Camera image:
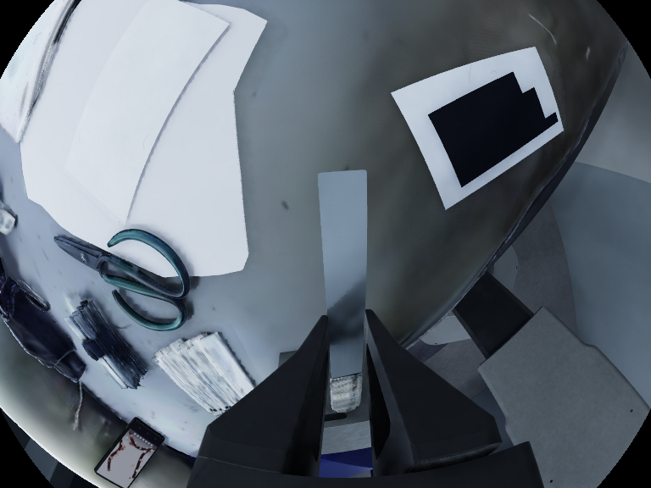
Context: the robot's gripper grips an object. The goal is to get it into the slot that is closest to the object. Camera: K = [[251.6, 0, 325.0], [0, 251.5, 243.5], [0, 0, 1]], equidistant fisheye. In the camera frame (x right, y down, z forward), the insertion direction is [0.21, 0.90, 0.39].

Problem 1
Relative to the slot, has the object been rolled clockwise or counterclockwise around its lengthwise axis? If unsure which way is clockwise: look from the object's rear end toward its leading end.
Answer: counterclockwise

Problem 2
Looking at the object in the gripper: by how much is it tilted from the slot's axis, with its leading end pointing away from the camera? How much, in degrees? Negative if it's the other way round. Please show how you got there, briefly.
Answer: Leading end at (346,410)
50 mm back along its center line: (346,368)
If it were straight, that would be at (331,369)
The difference has a component of 4.0 px towards the camera
At about 1.4 px/mm, that's 4.0 / 1.4 = 2.9 mm
Its rear end leans asin(2.9 / 50) = 3° that way, so its leading end points away from the camera
So: 3

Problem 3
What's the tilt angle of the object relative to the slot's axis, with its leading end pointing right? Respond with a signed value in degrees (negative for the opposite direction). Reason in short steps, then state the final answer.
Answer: Leading end at (346,410)
50 mm back along its center line: (346,368)
If it were straight, that would be at (331,369)
The difference has a component of 13.7 px right
At about 1.85 px/mm, that's 13.7 / 1.85 = 7.4 mm
Its rear end leans asin(7.4 / 50) = 9° that way, so its leading end points left
So: -9

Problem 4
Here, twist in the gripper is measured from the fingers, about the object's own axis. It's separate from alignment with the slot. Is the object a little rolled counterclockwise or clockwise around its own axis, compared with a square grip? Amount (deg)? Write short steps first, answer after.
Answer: Across its leading end, its midline runs from (337,412) to (354,408)
Square in the fingers, that would run from (337,410) to (355,410)
So it's rolled about 14° counterclockwise
So: 14 deg counterclockwise

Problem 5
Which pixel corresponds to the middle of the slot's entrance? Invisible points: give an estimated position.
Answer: (330,417)

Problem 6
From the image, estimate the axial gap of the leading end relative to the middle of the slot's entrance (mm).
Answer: 3.1

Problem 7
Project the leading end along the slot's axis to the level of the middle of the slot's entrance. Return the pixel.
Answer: (346,412)
